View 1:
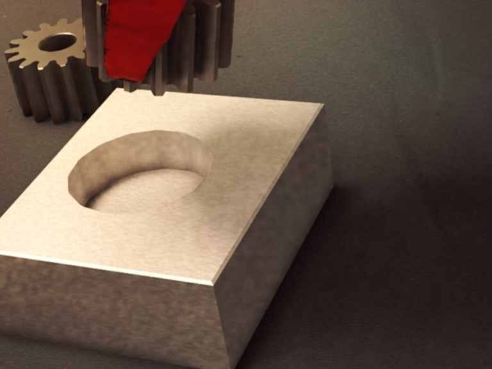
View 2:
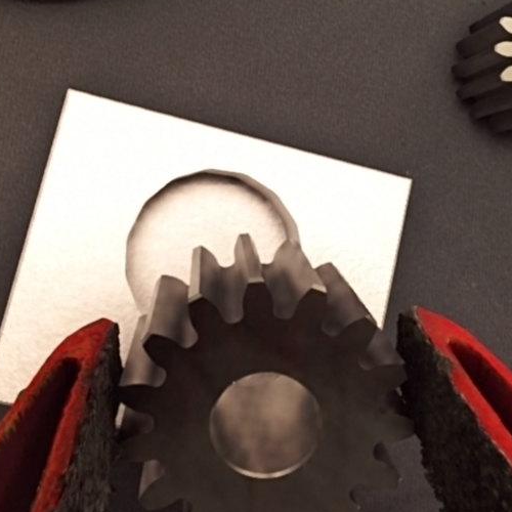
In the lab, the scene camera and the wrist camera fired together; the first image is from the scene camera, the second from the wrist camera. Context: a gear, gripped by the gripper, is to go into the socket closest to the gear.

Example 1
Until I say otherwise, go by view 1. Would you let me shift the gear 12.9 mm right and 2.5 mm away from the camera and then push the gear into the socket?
No. That move goes the wrong way. Swing the gear's tail end 9.9° left and 10.0° away from the camera, pivoting on its leading end. Move the gear 12.9 mm left and 2.5 mm away from the camera. Then guide it straight in.

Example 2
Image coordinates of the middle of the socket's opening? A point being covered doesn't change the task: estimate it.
(139, 169)

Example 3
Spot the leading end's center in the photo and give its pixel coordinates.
(158, 51)

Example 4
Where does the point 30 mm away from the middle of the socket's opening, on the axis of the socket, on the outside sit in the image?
(119, 84)

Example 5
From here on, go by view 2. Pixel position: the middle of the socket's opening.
(215, 258)

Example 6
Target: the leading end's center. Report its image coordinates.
(251, 345)

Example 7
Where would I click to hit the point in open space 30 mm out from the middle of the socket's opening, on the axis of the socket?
(234, 269)

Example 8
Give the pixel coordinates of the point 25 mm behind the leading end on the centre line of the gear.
(265, 424)

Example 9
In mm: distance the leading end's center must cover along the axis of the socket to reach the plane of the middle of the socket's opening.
39.1 mm

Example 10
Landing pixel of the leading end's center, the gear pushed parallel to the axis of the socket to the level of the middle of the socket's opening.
(222, 311)

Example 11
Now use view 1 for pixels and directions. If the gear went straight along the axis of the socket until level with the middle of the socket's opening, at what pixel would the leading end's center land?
(181, 164)
